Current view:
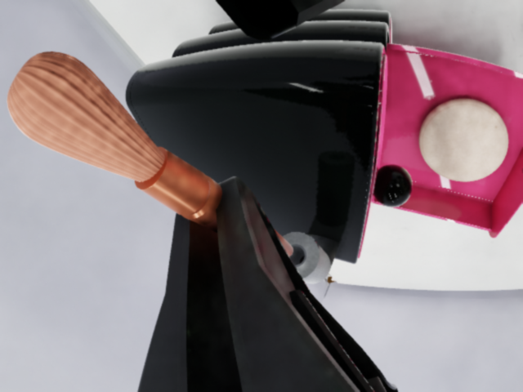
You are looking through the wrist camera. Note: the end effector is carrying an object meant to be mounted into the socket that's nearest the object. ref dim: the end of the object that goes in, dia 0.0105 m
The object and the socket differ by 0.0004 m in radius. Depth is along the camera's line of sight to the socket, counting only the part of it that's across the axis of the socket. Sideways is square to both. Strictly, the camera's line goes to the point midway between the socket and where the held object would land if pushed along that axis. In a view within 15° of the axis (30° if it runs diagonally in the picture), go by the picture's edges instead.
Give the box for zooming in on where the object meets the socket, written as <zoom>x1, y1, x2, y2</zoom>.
<zoom>250, 200, 350, 300</zoom>
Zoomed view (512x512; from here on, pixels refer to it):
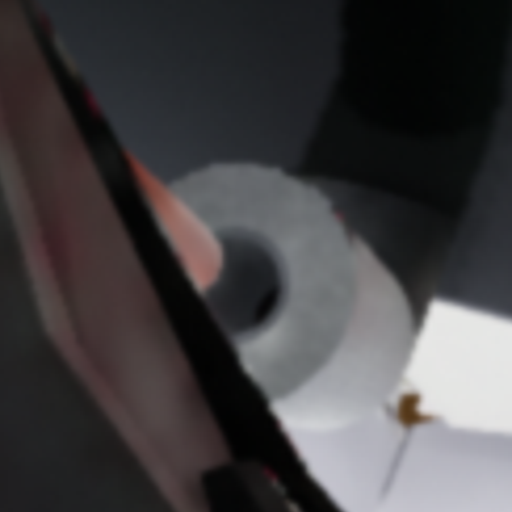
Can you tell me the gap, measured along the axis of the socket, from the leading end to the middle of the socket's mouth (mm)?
20.2 mm
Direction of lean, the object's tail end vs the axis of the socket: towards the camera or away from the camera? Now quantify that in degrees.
Unclear from this view: somewhere between 6° towards and 32° away. I'd look again from closer, or from another side.
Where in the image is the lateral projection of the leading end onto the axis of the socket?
(181, 256)
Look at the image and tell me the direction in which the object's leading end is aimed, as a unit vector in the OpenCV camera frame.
[0.38, 0.37, 0.85]
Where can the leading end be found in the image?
(195, 262)
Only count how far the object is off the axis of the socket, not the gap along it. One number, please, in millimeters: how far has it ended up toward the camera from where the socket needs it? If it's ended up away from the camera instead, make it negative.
+1.6 mm
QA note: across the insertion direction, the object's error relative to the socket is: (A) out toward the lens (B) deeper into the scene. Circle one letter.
A
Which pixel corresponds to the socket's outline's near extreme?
(272, 309)
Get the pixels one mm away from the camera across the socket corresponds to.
8.4
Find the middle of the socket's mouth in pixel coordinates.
(231, 285)
